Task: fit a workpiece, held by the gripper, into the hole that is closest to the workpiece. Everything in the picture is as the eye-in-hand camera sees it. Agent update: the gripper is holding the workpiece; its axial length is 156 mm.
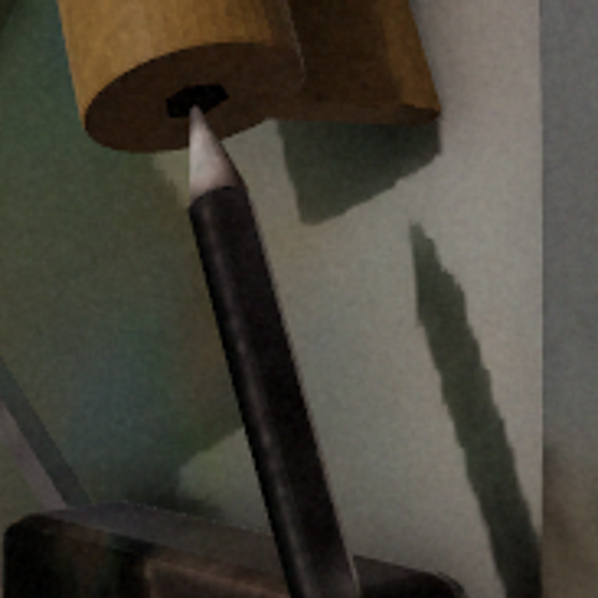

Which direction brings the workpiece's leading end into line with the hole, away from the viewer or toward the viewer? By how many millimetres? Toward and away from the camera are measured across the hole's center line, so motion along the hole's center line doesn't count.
9.4 mm away
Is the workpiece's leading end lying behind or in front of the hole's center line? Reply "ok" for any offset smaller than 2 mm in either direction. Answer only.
in front
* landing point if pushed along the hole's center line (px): (185, 65)
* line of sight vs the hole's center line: 62°
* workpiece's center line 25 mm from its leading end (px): (246, 304)
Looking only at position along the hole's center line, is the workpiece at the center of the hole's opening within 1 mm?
no
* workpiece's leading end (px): (195, 108)
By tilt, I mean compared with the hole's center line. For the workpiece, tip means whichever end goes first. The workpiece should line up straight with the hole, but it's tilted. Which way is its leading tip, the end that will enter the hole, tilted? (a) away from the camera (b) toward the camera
a
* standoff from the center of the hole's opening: 5.9 mm
